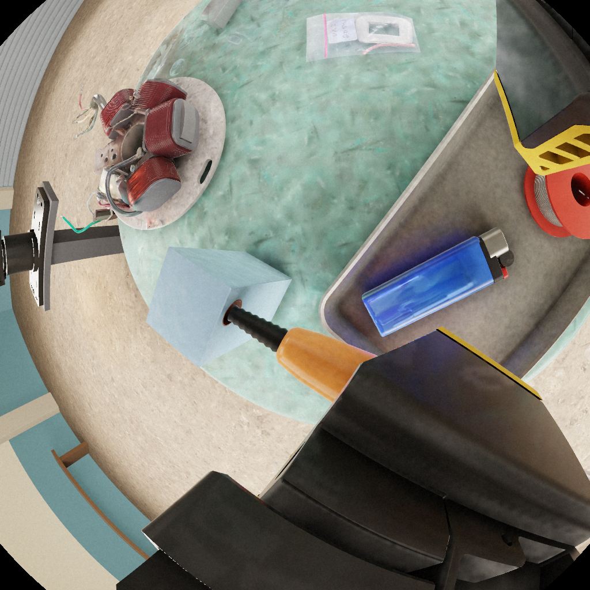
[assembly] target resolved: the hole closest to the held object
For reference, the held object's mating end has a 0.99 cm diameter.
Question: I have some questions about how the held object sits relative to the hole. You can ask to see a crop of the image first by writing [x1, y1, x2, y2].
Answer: [190, 250, 310, 370]
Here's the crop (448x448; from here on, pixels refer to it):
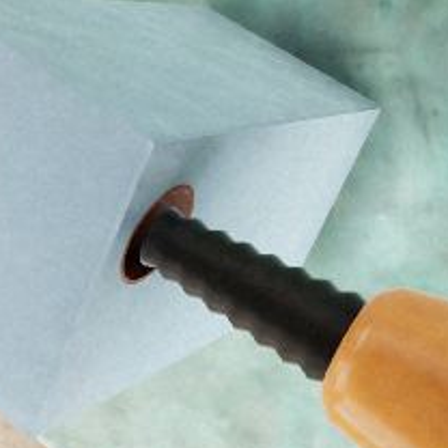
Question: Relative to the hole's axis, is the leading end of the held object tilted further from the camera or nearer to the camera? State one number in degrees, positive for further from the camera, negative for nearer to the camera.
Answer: -0.4
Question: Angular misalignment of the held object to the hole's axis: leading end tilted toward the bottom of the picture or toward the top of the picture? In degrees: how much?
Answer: 3.3° down
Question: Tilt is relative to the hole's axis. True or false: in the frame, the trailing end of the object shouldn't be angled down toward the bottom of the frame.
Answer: False
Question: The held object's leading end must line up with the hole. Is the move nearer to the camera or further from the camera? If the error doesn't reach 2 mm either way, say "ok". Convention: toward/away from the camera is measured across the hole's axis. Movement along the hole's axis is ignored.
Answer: Further
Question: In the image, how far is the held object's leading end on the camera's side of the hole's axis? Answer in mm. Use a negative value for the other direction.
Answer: +3
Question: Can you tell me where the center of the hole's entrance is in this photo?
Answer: (158, 234)
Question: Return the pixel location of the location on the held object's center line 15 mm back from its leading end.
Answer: (277, 304)
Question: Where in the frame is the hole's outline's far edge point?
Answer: (174, 245)
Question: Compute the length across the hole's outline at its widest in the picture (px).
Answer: 107
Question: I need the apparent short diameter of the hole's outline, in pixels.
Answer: 40
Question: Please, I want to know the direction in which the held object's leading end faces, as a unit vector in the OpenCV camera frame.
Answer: [-0.87, -0.45, 0.20]
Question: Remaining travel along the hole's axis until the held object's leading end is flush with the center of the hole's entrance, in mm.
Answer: 1 mm
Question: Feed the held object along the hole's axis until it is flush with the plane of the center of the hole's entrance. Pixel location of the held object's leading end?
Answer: (147, 228)
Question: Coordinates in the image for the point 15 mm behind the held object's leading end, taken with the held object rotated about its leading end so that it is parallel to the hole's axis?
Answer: (272, 311)
